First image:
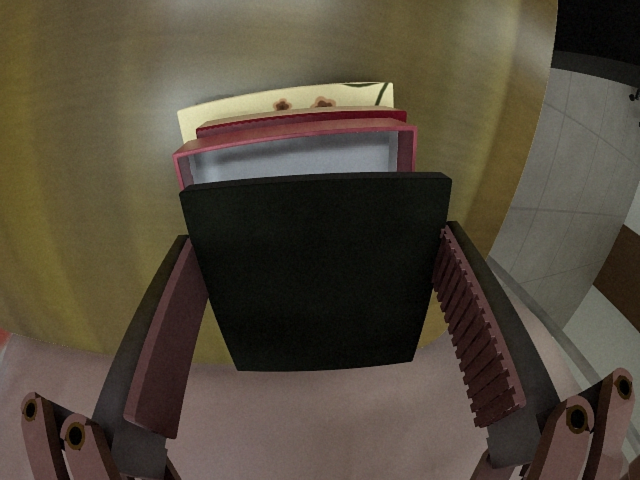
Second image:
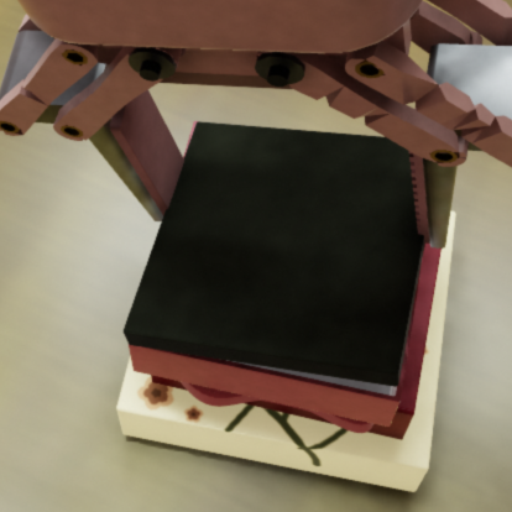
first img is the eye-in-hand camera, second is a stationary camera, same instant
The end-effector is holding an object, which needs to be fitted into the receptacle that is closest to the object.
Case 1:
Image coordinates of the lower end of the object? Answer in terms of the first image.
(320, 286)

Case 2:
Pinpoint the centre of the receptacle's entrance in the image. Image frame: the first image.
(310, 247)

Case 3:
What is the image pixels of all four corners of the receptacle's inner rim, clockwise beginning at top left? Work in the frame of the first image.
(175, 157), (414, 129), (395, 303), (233, 333)

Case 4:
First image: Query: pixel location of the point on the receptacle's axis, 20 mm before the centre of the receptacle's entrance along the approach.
(321, 281)

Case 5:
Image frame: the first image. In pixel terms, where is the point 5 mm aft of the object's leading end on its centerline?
(321, 296)

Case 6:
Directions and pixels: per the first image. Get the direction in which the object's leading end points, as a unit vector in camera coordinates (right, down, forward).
[-0.03, -0.48, 0.88]

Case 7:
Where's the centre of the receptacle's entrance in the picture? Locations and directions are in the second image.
(289, 250)

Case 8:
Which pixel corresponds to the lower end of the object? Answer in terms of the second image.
(288, 249)

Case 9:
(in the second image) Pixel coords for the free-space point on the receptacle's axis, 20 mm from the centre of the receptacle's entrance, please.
(292, 216)

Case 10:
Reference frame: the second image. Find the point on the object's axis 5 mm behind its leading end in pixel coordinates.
(287, 239)

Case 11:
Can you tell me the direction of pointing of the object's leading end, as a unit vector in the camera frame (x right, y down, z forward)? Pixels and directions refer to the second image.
[0.19, 0.56, 0.81]

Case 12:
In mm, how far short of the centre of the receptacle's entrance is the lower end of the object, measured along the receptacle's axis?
14 mm

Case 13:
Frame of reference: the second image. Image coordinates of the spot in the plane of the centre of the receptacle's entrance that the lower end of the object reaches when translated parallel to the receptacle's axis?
(286, 271)

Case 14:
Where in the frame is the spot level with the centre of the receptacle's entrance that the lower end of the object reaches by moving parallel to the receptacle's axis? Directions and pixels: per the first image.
(313, 263)

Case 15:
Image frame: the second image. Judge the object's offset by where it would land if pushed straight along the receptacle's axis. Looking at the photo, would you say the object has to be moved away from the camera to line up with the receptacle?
Yes

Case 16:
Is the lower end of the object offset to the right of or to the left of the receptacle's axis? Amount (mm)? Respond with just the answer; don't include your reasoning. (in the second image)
0 mm

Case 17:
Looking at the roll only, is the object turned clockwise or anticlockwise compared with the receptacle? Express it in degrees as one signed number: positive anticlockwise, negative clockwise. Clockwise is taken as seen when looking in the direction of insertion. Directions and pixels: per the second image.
-1

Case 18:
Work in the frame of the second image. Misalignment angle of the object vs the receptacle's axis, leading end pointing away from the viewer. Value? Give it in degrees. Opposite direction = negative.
-5

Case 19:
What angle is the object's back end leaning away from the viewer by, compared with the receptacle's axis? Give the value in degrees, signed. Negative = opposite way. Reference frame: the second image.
5

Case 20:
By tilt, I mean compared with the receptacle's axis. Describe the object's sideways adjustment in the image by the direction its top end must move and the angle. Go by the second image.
Right, 9°

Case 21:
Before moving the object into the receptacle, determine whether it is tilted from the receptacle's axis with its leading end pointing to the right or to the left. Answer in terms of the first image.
Right
